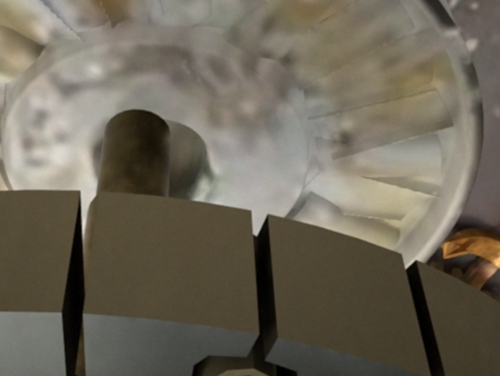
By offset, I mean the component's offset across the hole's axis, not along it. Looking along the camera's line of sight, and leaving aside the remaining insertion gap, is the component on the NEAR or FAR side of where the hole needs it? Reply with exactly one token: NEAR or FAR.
NEAR
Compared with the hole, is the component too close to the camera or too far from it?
Too close
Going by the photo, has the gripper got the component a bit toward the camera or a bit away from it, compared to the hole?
A bit toward the camera, 11 mm.
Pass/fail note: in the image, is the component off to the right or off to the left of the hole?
Off to the left
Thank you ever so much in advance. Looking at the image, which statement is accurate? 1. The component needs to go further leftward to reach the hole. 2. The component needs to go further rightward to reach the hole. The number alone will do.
2
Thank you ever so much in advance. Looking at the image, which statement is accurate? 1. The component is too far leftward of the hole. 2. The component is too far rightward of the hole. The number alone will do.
1
